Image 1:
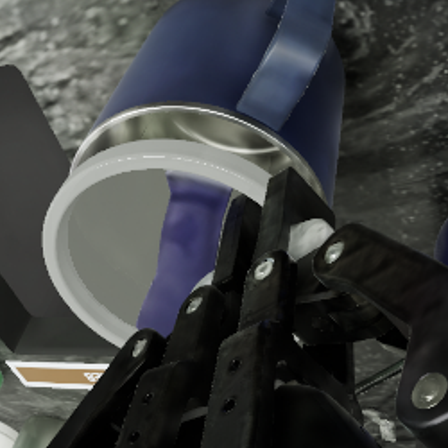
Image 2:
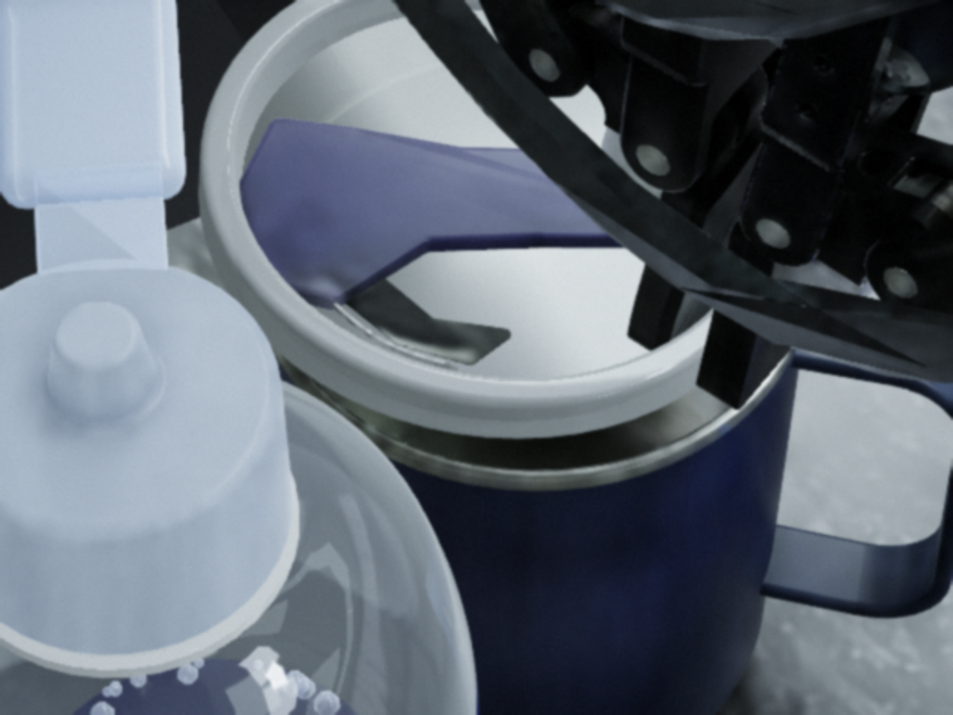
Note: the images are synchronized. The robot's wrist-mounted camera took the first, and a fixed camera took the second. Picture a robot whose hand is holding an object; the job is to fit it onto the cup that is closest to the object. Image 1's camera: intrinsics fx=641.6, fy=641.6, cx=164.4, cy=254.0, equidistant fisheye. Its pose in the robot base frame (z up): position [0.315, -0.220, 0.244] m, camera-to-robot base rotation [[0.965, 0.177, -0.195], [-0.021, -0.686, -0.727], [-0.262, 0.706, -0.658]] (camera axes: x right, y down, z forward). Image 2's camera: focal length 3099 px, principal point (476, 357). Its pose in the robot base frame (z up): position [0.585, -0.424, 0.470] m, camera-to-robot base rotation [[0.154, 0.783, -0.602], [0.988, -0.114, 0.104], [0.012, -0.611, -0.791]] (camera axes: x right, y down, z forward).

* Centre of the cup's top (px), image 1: (194, 220)
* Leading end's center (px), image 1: (183, 260)
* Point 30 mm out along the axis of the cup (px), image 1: (170, 289)
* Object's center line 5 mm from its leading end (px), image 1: (179, 271)
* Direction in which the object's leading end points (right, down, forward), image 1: [0.25, -0.65, 0.72]
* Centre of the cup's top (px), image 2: (532, 251)
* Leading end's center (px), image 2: (493, 201)
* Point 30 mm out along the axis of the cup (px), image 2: (538, 122)
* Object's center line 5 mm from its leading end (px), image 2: (497, 179)
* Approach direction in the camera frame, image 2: [-0.01, 0.61, 0.79]
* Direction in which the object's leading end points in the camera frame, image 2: [-0.10, 0.61, 0.79]
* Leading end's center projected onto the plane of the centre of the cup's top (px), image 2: (492, 253)
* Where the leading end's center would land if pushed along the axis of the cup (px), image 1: (192, 234)

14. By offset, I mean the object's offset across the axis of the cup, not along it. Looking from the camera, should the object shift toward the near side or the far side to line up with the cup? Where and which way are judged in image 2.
Far side

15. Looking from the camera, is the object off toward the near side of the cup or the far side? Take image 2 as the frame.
Near side

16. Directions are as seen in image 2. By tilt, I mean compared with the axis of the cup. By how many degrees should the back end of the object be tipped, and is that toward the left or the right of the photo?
5°, toward the left.

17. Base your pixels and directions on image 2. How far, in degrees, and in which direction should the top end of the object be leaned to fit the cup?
5° to the left

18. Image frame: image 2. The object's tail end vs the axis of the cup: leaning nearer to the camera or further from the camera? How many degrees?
0°
